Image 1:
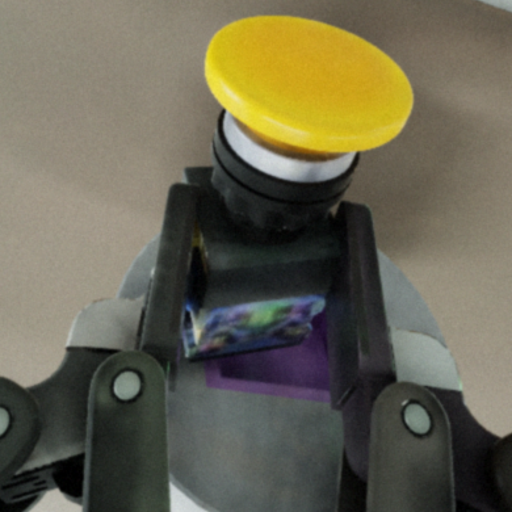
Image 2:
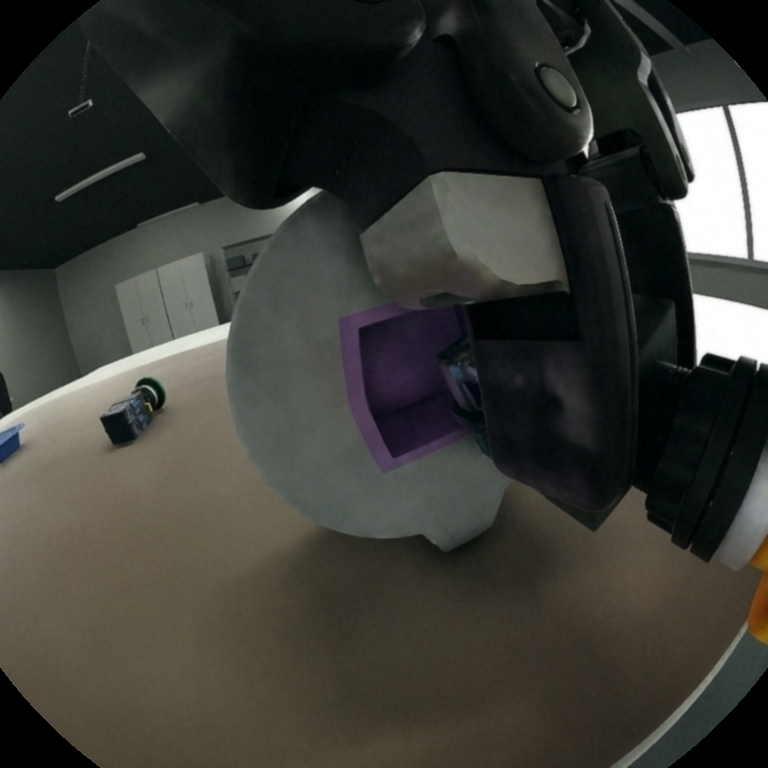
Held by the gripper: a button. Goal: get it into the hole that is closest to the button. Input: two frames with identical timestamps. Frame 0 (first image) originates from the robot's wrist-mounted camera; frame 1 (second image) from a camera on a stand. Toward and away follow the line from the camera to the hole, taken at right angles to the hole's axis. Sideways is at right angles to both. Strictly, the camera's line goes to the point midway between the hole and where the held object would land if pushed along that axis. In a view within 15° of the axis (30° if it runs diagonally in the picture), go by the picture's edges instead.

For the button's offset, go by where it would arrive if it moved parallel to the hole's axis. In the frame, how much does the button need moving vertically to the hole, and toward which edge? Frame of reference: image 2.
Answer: 5.7 mm, toward the bottom edge
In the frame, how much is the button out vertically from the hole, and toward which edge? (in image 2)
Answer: 5.7 mm, toward the top edge
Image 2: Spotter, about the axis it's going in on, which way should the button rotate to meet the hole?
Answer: Clockwise
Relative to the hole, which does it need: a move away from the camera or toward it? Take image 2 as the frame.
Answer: toward
